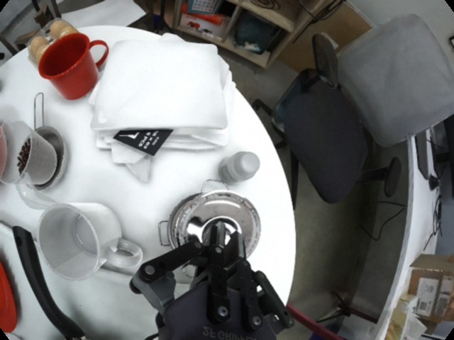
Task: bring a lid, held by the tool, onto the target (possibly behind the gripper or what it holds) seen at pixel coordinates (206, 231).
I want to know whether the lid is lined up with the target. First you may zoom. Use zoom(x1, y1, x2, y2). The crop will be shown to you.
zoom(130, 160, 270, 300)
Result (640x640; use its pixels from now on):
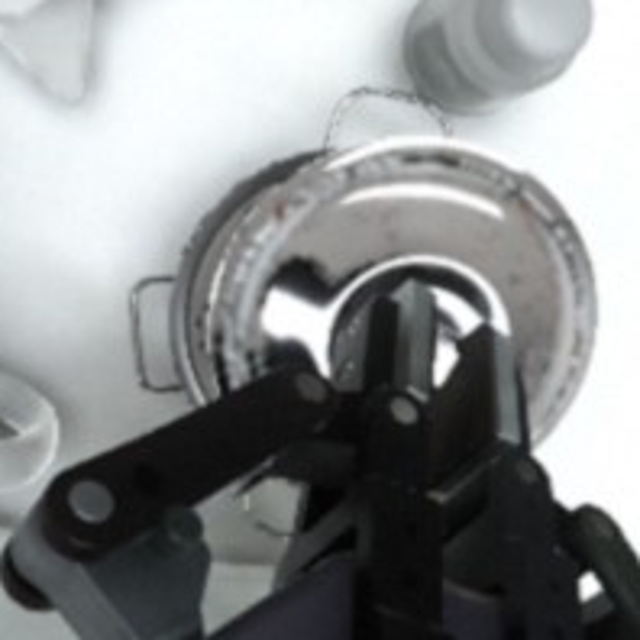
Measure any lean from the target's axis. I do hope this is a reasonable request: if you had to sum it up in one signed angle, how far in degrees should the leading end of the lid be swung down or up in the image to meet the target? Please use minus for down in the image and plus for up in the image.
-10°
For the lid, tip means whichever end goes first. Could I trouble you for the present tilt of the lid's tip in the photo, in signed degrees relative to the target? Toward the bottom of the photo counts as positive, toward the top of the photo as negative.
-10°
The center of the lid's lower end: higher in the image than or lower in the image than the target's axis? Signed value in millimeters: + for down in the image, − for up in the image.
-3.2
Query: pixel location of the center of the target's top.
(350, 325)
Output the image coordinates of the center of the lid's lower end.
(409, 332)
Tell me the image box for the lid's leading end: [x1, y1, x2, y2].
[208, 135, 596, 503]
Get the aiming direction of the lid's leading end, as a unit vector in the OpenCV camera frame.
[-0.23, -0.01, 0.97]
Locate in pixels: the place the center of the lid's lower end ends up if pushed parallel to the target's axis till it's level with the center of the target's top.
(377, 313)
